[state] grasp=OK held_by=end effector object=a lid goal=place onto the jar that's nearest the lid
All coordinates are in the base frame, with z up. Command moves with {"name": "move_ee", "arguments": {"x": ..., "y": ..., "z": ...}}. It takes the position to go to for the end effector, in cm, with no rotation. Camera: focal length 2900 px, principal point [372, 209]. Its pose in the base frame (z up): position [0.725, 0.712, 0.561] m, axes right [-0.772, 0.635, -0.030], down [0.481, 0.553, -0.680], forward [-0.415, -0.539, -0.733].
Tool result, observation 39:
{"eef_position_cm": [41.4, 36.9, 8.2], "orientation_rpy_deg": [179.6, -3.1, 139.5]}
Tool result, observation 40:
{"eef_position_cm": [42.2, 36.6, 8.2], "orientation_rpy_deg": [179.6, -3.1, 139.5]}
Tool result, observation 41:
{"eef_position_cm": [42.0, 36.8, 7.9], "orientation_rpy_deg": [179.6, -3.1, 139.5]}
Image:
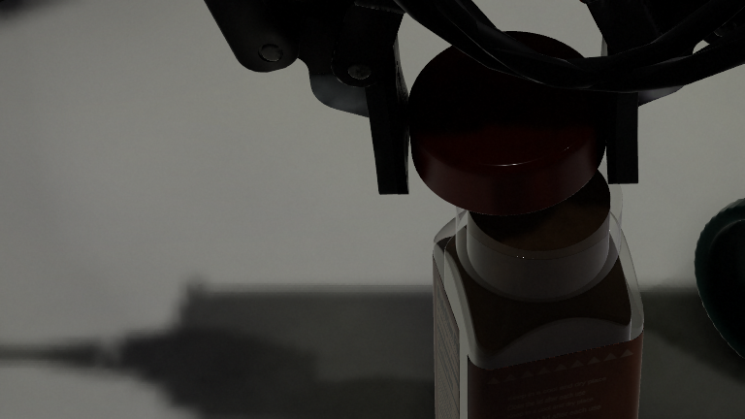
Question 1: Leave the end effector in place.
{"name": "move_ee", "arguments": {"x": 42.0, "y": 36.8, "z": 7.9}}
